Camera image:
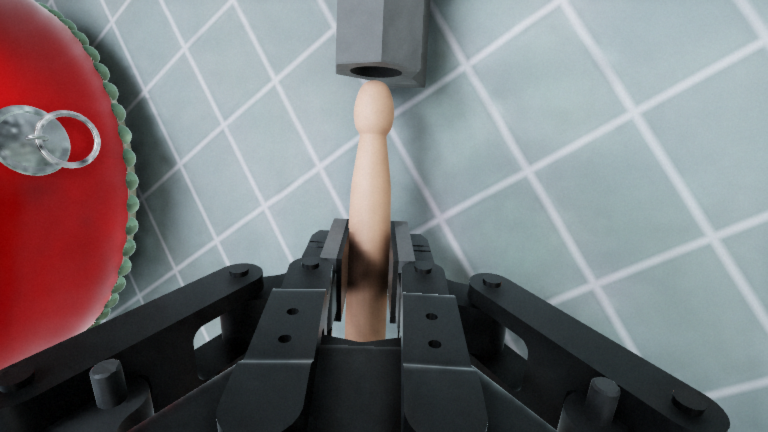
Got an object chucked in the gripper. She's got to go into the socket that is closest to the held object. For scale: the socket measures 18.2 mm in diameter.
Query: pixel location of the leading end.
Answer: [375, 81]
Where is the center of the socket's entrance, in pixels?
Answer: [376, 72]
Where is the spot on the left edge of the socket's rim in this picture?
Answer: [349, 70]
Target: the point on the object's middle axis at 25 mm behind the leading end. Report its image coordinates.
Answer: [372, 155]
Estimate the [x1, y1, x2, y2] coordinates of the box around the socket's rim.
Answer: [349, 66, 402, 77]
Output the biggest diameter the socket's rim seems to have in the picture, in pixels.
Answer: 53 px
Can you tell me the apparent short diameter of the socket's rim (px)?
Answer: 11 px
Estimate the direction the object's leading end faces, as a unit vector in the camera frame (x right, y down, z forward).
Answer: [0.04, -0.99, -0.14]
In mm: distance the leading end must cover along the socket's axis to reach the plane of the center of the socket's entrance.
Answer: 3.5 mm
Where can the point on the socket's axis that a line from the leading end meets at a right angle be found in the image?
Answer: [375, 82]
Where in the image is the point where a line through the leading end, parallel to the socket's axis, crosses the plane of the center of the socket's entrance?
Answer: [375, 70]
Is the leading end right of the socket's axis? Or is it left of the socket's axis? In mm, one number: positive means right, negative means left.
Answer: -0.1
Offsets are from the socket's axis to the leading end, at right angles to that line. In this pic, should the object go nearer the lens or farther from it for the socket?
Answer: Farther
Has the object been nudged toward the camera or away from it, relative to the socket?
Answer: Toward it
